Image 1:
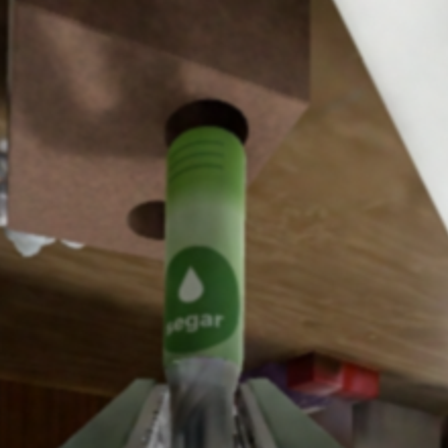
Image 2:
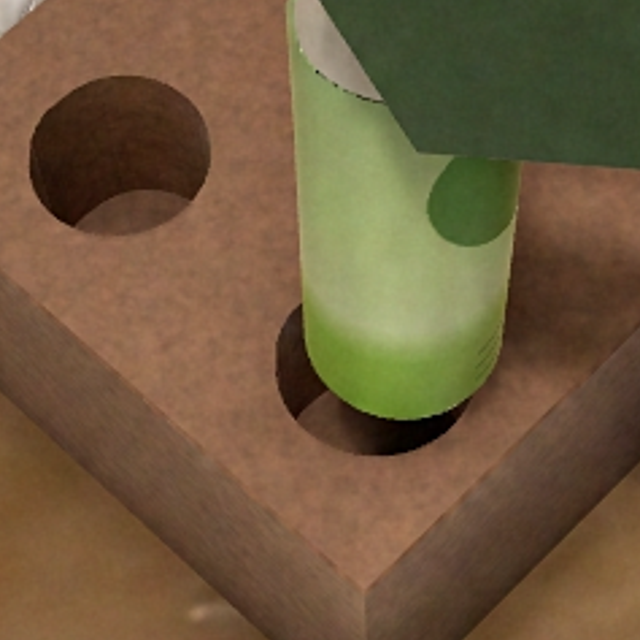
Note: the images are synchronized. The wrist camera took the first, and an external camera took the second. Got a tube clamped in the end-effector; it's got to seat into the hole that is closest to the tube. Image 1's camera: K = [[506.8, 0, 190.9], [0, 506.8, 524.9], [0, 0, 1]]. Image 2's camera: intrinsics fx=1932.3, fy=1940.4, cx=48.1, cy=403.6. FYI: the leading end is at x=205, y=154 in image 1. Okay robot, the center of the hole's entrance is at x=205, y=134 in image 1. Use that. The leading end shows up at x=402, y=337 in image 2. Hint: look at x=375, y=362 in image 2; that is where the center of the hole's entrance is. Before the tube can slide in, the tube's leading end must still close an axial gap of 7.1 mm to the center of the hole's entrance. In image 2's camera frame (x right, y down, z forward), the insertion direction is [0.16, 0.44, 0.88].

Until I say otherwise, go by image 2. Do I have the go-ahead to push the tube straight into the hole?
Not yet. Move the tube 2.7 mm to the left and 1.0 mm away from the viewer. Then push it straight in.
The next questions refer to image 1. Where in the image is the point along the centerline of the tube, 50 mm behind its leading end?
x=206, y=358
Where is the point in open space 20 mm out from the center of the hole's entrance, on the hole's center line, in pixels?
x=205, y=214
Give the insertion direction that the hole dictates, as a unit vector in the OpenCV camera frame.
[0.00, -1.00, 0.00]
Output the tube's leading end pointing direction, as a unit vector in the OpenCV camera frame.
[0.00, -1.00, 0.02]
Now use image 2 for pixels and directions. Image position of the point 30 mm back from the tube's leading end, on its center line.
x=408, y=175
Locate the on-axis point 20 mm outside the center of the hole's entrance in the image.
x=373, y=264
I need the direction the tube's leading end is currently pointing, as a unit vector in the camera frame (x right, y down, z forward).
[0.15, 0.43, 0.89]
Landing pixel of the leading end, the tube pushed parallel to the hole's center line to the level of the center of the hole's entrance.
x=401, y=370
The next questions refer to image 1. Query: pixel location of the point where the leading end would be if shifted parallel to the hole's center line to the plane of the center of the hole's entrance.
x=205, y=125
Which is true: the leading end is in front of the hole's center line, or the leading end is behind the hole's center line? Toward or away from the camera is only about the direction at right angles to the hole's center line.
In front
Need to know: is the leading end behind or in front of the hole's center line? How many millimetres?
In front, 2.9 mm
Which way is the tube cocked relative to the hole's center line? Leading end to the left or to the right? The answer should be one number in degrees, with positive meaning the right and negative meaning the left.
-0.3
